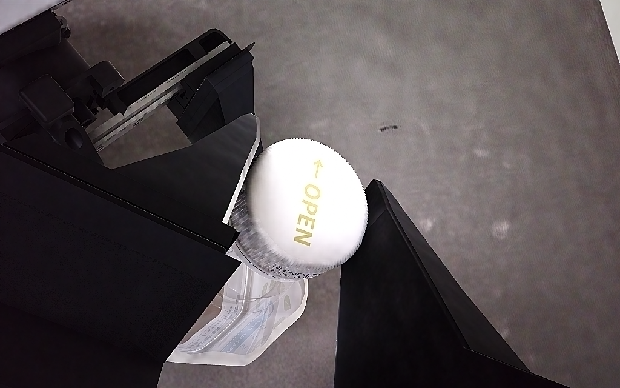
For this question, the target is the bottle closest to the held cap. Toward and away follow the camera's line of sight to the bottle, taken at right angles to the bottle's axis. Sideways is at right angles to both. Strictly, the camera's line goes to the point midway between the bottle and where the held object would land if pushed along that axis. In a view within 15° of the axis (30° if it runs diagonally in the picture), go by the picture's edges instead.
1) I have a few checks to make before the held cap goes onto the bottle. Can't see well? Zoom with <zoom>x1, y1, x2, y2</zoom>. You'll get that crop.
<zoom>120, 138, 370, 388</zoom>
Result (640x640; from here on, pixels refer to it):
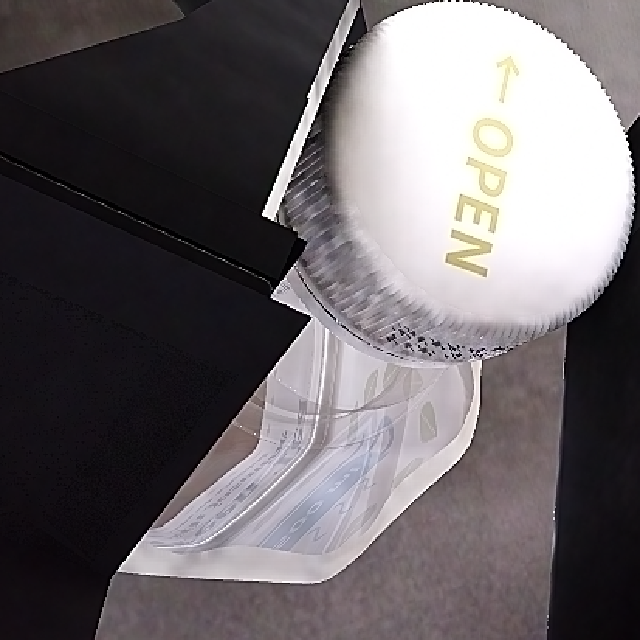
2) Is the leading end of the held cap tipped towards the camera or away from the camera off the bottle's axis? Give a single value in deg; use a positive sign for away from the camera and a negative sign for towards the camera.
-7
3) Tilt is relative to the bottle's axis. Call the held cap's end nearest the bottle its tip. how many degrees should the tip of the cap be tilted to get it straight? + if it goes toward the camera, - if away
-7°
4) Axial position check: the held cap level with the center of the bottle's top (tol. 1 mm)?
no
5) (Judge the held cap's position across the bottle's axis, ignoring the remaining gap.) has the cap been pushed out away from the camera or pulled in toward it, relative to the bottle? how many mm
pushed out away from the camera, 5.9 mm
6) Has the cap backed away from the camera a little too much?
Yes
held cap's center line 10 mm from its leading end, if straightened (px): (456, 188)
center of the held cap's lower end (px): (416, 208)
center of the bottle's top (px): (359, 278)
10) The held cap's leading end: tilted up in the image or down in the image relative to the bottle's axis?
down
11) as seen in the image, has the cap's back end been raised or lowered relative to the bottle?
it's been raised.
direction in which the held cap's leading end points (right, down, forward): [-0.46, 0.30, 0.84]
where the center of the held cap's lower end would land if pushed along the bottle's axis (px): (397, 217)
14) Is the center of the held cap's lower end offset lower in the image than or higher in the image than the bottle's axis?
higher
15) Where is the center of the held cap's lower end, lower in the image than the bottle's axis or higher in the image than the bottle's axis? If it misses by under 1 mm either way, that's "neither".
higher
